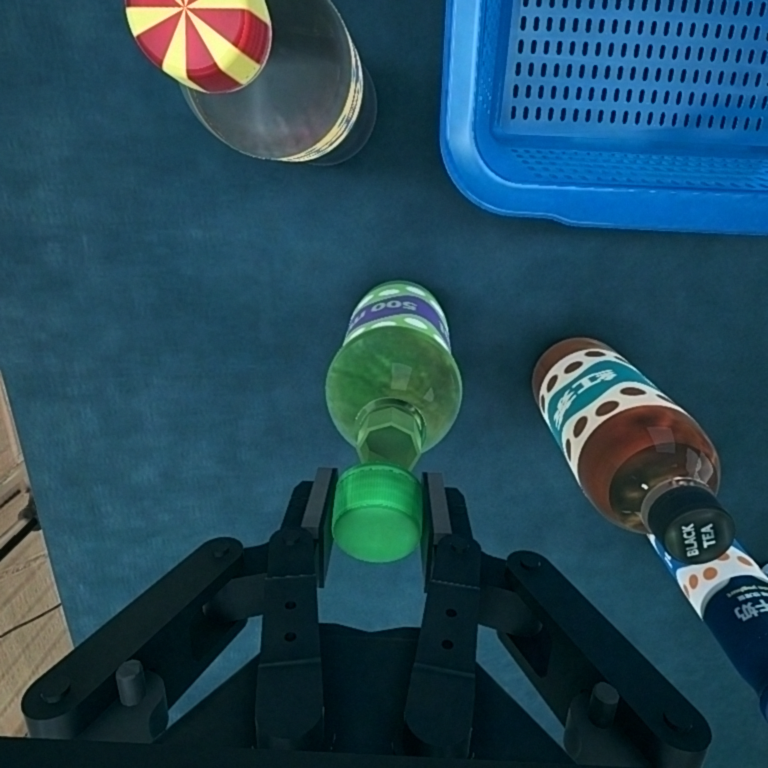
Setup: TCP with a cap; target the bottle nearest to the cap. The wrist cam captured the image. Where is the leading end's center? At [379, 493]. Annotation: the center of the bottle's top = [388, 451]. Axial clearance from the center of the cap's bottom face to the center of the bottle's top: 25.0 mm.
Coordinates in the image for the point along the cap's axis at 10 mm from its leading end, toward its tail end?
[377, 515]
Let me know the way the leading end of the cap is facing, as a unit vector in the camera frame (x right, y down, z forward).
[0.04, -0.57, 0.82]
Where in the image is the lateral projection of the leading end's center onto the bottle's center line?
[385, 485]
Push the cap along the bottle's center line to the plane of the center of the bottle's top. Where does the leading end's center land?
[382, 459]
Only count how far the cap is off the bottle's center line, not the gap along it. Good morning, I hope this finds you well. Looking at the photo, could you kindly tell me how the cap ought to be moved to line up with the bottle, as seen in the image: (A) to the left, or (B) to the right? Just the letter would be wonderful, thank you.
B
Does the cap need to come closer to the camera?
Yes.
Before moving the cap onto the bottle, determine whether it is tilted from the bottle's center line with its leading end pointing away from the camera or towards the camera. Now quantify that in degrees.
14° towards
